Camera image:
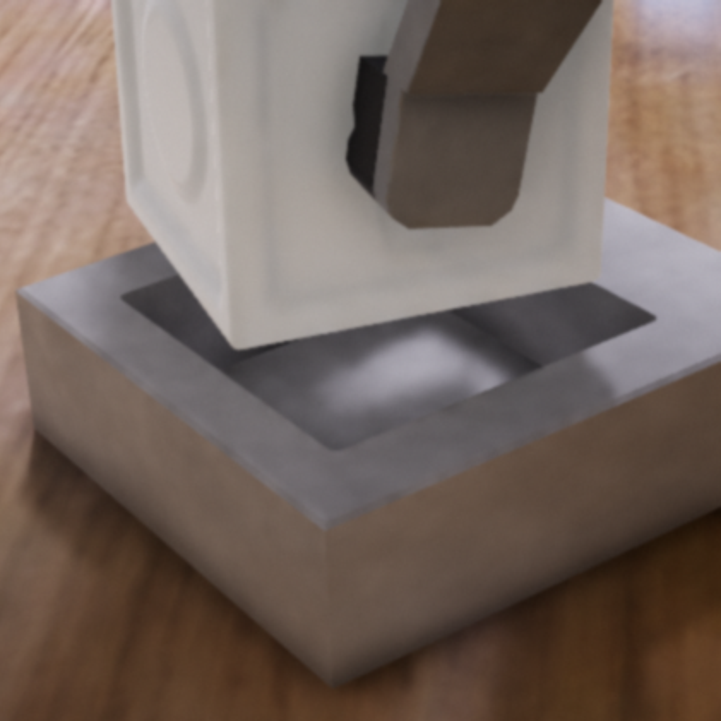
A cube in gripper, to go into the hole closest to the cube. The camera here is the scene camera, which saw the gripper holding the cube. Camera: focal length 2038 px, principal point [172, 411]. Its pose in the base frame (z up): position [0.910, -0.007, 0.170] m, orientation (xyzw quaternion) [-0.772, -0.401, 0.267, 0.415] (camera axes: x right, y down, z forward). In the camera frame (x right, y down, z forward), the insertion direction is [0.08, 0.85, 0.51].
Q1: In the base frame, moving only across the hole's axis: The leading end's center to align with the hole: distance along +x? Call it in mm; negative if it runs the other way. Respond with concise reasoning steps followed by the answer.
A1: Move right ≈ 3.9 mm, along [0.59, 0.81, 0.00]
Move farther from the camera ≈ -0.9 mm, along [-0.81, 0.59, 0.00]
x: 3.9 × 0.59 + -0.9 × -0.81 = 3.0 mm
=> 3.0

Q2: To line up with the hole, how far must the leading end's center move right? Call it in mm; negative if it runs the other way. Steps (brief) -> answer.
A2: Leading end at [351, 241], hole at [380, 307]
Gap along the axis ≈ 10.5 mm
Pushed straight in, it lands at [353, 305]
Its miss has a component of 26.4 px left
Scale that way ≈ 6.78 px/mm
Offset = 26.4 / 6.78 = 3.9 mm
=> 3.9

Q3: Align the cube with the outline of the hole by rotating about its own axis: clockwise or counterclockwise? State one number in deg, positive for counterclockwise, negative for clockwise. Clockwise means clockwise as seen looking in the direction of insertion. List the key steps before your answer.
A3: Across its leading end, its midline runs from [175, 274] to [520, 211]
Matched to the hole, that would run from [194, 292] to [495, 195]
So it's rolled about 15° clockwise
=> 15

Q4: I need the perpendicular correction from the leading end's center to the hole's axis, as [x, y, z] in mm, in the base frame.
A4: [3.0, 2.6, 0.0]

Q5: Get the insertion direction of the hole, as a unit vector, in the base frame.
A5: [0.00, 0.00, -1.00]

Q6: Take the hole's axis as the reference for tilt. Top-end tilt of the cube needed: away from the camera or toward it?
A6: The top end needs tilting 2° toward the camera.

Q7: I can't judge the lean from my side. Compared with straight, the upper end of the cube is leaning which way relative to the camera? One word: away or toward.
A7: away

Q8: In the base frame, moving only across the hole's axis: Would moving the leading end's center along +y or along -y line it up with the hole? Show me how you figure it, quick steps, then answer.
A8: Move right ≈ 3.9 mm, along [0.59, 0.81, 0.00]
Move farther from the camera ≈ -0.9 mm, along [-0.81, 0.59, 0.00]
y: 3.9 × 0.81 + -0.9 × 0.59 = 2.6 mm
=> +y

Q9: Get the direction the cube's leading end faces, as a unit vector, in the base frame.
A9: [0.01, -0.03, -1.00]

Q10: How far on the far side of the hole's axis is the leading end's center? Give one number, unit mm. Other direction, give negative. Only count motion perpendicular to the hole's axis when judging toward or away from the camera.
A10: 0.9

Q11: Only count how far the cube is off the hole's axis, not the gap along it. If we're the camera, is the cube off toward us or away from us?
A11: away from us

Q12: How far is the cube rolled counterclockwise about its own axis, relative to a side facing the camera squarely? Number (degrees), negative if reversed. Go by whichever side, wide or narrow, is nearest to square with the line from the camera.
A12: 21

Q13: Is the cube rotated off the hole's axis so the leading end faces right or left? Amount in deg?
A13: 1 deg left
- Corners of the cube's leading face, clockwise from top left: [125, 205], [448, 149], [603, 283], [233, 354]
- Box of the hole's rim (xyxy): [116, 190, 660, 453]
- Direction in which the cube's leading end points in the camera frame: [0.06, 0.87, 0.49]
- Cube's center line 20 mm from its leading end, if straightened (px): [346, 114]
